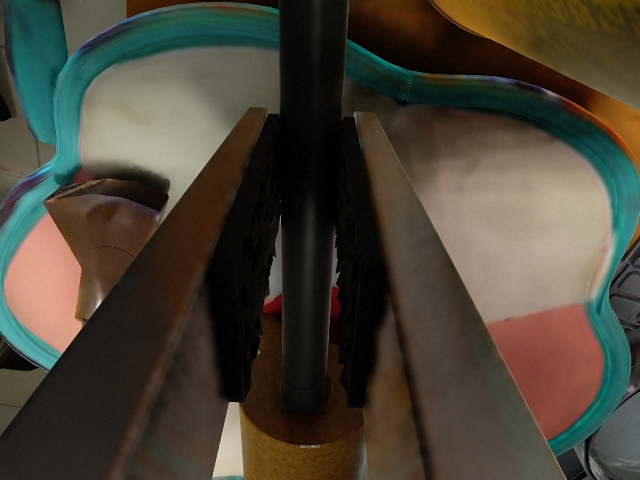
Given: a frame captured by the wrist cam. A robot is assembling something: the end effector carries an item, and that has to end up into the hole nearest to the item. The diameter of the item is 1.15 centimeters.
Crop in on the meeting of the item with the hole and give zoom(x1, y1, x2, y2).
zoom(200, 250, 430, 480)
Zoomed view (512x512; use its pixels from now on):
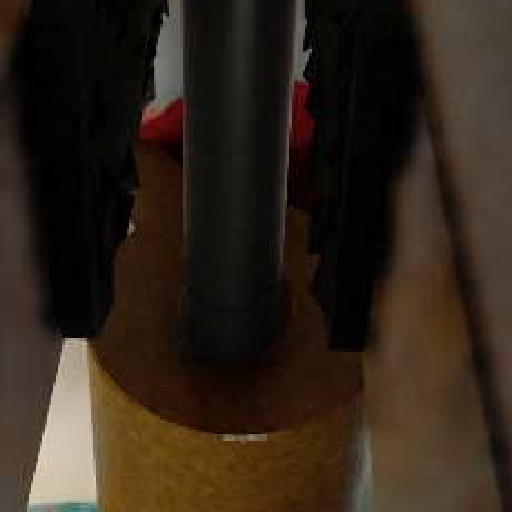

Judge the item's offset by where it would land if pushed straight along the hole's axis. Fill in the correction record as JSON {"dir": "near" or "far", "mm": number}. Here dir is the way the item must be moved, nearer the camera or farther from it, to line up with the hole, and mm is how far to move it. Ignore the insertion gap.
{"dir": "far", "mm": 4.6}

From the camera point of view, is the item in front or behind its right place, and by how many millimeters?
In front, 4.6 mm
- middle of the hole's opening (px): (237, 302)
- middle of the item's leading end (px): (231, 325)
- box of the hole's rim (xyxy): [178, 258, 296, 350]
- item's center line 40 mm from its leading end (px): (237, 69)
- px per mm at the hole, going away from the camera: 6.2
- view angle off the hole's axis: 41°
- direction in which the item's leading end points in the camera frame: [-0.04, 0.84, 0.54]
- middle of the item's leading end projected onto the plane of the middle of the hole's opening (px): (231, 331)
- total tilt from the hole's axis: 1°
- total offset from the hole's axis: 4.7 mm
